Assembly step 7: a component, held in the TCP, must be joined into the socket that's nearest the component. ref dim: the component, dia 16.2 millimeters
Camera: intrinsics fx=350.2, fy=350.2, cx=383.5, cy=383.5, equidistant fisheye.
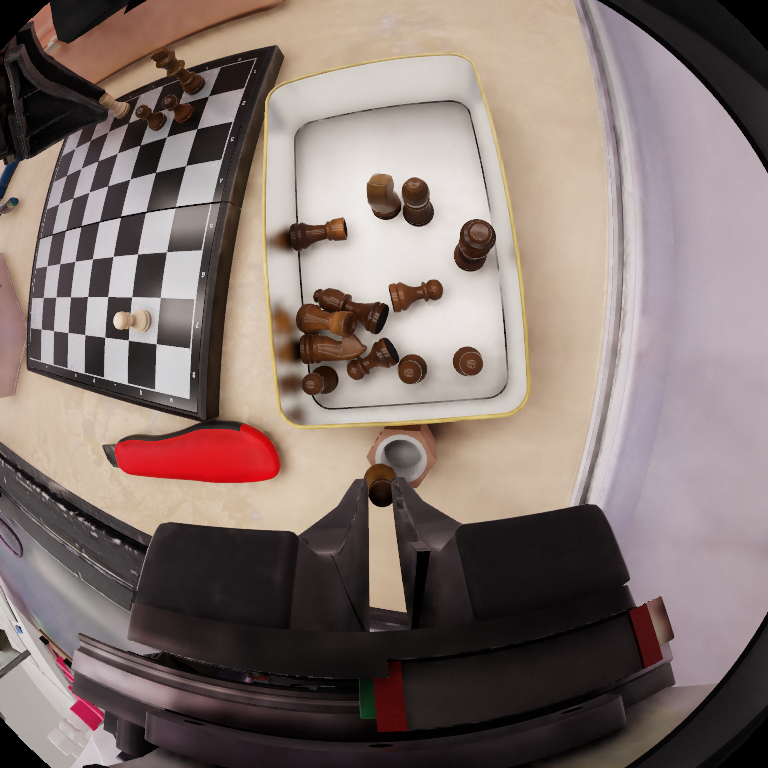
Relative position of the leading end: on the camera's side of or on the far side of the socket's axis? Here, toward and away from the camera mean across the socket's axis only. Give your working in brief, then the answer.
Leading end at x=380, y=478, socket at x=400, y=459
Gap along the axis ≈ 6.2 mm
Pushed straight in, it lands at x=382, y=473
Its miss has a component of 19.3 px away from the camera
Scale that way ≈ 1.83 px/mm
Offset = 19.3 / 1.83 = 10.5 mm
Final answer: Far side
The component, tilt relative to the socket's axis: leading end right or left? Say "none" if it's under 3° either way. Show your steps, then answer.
Leading end at x=380, y=478
20 mm back along its center line: x=381, y=491
If it were straight, that would be at x=373, y=495
The difference has a component of 6.9 px right
At about 2.28 px/mm, that's 6.9 / 2.28 = 3.0 mm
Its back end leans asin(3.0 / 20) = 9° that way, so its leading end points left
Final answer: Left
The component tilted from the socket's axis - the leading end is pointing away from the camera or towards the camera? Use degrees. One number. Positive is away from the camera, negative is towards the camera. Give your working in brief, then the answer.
Leading end at x=380, y=478
20 mm back along its center line: x=381, y=491
If it were straight, that would be at x=373, y=495
The difference has a component of 6.0 px towards the camera
At about 2.01 px/mm, that's 6.0 / 2.01 = 3.0 mm
Its back end leans asin(3.0 / 20) = 9° that way, so its leading end points away from the camera
Final answer: 9
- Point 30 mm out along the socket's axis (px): x=393, y=483
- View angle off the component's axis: 17°
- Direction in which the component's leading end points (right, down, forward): [-0.05, -0.03, 1.00]
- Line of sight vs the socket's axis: 20°
